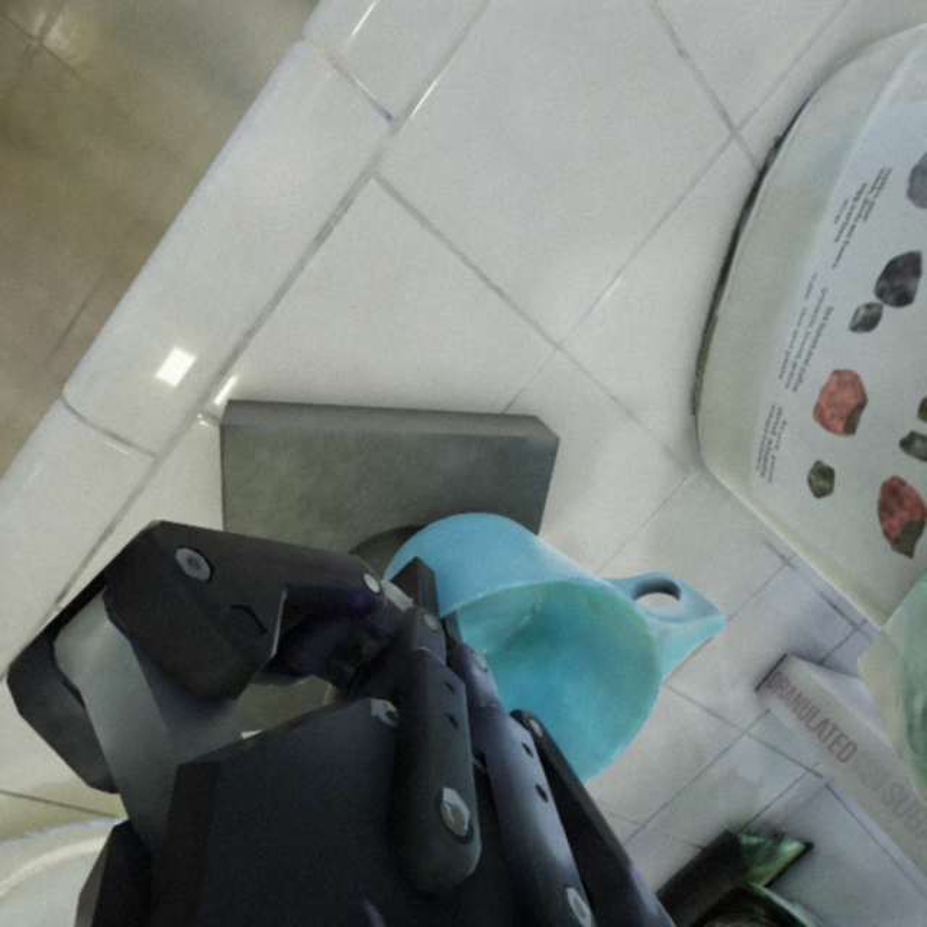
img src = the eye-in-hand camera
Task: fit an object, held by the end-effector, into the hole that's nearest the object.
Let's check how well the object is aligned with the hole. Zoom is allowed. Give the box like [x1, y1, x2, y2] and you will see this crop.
[180, 400, 640, 860]
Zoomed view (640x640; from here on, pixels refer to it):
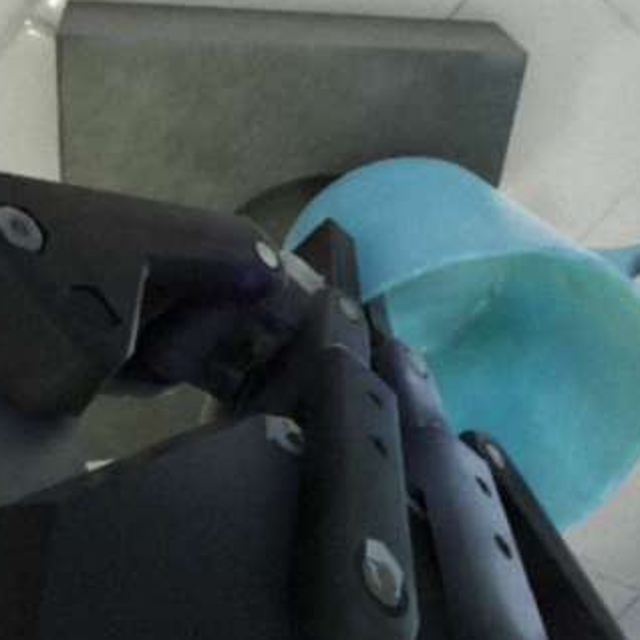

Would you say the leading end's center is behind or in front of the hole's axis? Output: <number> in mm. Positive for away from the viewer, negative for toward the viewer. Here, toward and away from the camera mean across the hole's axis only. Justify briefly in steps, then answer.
Leading end at [394, 255], hole at [319, 277]
Gap along the axis ≈ 23.4 mm
Pushed straight in, it lands at [375, 210]
Its miss has a component of 44.4 px toward the viewer
Scale that way ≈ 2.48 px/mm
Offset = 44.4 / 2.48 = 17.9 mm
Answer: -17.9

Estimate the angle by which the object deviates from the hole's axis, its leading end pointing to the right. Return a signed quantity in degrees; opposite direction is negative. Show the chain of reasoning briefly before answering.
Leading end at [394, 255]
50 mm back along its center line: [449, 383]
If it were straight, that would be at [448, 384]
The difference has a component of 1.0 px to the right
At about 4.26 px/mm, that's 1.0 / 4.26 = 0.2 mm
Its back end leans asin(0.2 / 50) = 0° that way
Answer: 0
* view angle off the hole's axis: 40°
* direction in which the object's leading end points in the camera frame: [-0.26, -0.42, 0.87]
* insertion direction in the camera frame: [-0.25, -0.42, 0.87]
